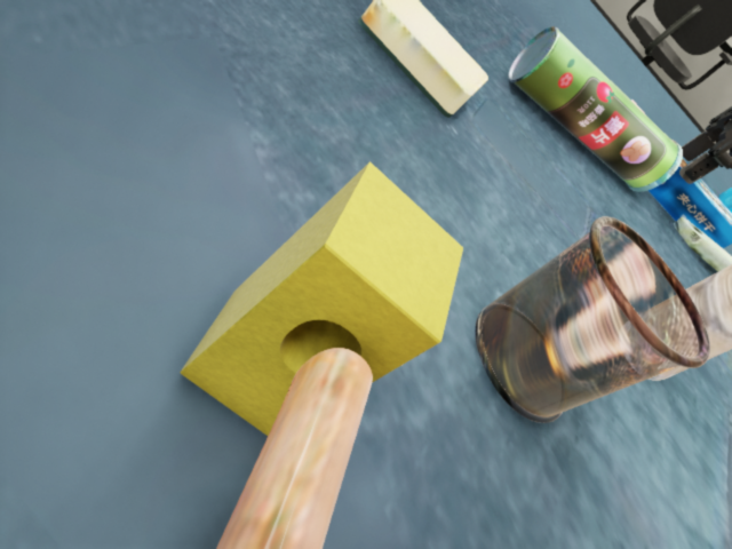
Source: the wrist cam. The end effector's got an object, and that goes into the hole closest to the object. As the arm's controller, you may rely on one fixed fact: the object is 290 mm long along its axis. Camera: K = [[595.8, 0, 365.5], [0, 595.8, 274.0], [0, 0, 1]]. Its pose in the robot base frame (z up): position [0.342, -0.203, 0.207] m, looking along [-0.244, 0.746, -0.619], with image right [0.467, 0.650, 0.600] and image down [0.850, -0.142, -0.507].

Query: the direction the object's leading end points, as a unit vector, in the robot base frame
[-0.52, 0.83, -0.21]
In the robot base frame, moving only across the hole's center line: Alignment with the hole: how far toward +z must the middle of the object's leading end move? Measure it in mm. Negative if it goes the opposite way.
-7.7
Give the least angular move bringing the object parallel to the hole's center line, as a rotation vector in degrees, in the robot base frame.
[10, 7, 4]
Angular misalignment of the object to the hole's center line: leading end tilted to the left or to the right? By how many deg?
left, 1°
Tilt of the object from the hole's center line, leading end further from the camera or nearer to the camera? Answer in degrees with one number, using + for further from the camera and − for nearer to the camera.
13
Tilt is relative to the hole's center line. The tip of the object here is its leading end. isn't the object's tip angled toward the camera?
no
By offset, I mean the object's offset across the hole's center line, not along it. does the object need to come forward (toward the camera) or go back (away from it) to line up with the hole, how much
back, 5.5 mm
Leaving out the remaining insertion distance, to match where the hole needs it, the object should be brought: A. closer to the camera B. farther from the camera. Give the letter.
B
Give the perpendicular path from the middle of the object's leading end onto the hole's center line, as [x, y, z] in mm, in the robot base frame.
[-4.0, -2.8, -7.7]
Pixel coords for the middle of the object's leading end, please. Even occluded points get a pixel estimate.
(332, 379)
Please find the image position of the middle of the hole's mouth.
(319, 352)
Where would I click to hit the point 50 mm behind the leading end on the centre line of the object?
(286, 505)
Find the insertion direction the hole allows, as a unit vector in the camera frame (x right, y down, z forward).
[0.26, -0.61, 0.75]
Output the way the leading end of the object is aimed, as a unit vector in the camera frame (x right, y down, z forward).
[0.17, -0.45, 0.88]
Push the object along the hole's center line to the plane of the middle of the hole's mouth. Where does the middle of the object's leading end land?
(344, 350)
